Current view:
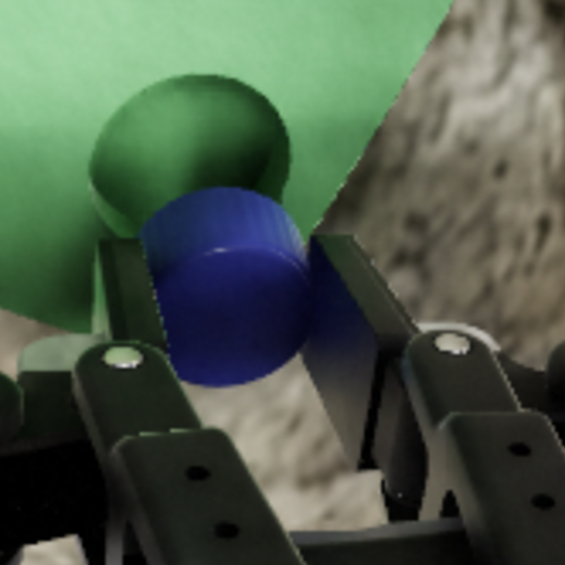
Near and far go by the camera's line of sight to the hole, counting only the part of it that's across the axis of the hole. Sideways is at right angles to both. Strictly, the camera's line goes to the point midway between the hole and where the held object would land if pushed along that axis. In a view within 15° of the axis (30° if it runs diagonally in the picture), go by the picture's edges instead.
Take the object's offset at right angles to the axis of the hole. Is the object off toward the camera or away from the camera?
away from the camera
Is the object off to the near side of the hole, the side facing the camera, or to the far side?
far
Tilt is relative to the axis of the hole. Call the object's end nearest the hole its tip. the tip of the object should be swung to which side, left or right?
left
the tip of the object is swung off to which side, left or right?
right
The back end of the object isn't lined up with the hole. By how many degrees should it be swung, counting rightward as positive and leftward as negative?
+4°
